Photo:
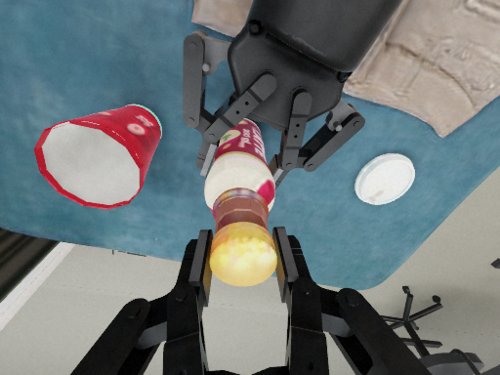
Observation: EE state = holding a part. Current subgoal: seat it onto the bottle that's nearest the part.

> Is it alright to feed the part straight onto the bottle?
Not yet. Tilt the part's tail end 6 degrees further from the camera, pivoting on its leading end. Move the part 9 mm nearer to the camera. Then slide it straight on.
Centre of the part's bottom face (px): [242, 245]
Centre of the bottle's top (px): [241, 229]
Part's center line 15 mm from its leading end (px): [243, 263]
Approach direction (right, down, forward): [-0.06, -0.53, 0.85]
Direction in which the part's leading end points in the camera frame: [-0.05, -0.43, 0.90]
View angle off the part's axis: 41 degrees
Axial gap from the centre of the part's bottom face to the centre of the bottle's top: 4 mm
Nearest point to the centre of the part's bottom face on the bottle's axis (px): [241, 234]
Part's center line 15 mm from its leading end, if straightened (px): [243, 265]
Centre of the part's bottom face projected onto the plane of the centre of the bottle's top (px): [242, 240]
